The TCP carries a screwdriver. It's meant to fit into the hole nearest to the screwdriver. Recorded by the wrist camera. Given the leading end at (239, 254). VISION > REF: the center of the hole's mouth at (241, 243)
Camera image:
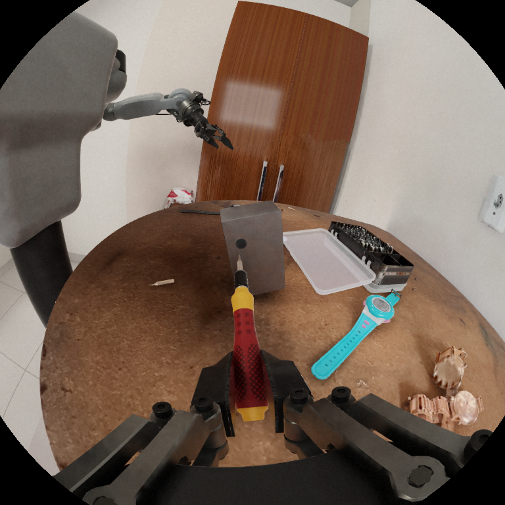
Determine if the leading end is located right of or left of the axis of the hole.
left
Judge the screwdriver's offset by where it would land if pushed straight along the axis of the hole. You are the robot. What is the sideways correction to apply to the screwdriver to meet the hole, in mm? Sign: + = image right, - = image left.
+4.2 mm
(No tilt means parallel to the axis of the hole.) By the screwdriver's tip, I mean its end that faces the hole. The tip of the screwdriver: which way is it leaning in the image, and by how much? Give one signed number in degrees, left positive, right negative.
-8°
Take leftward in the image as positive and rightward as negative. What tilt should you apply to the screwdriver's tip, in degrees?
8°
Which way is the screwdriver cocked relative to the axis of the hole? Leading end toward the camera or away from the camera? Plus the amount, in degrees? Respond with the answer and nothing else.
toward, 14 degrees
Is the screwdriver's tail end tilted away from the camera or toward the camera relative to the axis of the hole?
away
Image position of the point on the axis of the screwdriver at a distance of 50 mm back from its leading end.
(243, 307)
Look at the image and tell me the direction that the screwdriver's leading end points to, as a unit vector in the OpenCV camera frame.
[-0.10, -0.70, 0.70]
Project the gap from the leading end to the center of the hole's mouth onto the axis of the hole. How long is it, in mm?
12.3 mm
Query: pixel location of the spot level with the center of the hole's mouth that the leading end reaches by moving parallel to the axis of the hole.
(237, 247)
